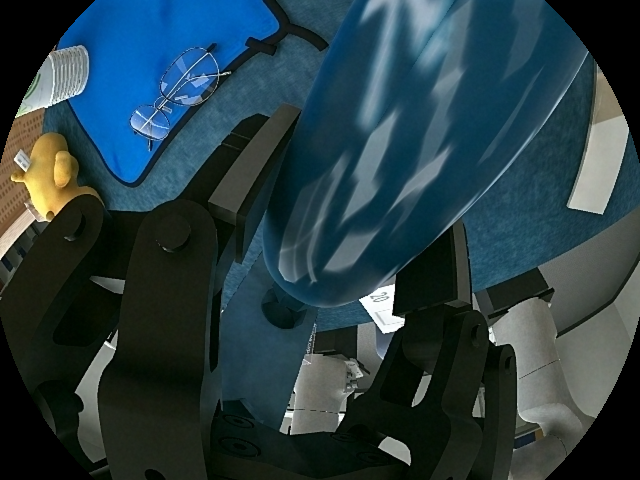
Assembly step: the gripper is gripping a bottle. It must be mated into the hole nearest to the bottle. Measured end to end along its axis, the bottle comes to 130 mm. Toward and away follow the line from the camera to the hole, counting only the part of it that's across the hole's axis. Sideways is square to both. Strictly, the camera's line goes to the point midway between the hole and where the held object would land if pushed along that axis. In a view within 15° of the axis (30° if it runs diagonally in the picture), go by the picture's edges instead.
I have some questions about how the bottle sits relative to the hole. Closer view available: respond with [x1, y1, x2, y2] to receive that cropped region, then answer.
[180, 80, 460, 360]
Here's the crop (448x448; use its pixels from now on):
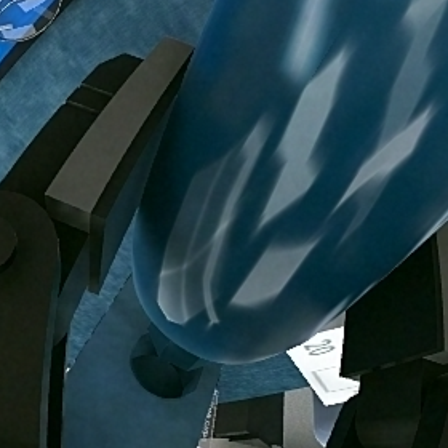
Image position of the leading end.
(185, 334)
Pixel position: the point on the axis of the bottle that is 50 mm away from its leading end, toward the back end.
(271, 213)
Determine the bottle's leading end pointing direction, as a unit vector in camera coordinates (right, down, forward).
[-0.37, 0.58, 0.72]
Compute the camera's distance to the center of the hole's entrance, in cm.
10.9 cm
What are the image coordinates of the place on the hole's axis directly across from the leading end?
(181, 343)
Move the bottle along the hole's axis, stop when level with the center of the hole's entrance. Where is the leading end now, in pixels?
(171, 354)
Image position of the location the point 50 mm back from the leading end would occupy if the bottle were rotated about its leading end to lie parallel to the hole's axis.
(283, 198)
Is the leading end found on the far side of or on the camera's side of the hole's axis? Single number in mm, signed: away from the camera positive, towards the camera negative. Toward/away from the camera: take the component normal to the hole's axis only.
3.5
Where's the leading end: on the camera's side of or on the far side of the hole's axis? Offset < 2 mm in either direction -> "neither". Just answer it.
Far side
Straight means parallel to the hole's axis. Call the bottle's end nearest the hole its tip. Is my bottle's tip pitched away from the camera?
Yes.
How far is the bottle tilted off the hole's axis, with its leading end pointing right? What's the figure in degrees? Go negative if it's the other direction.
0
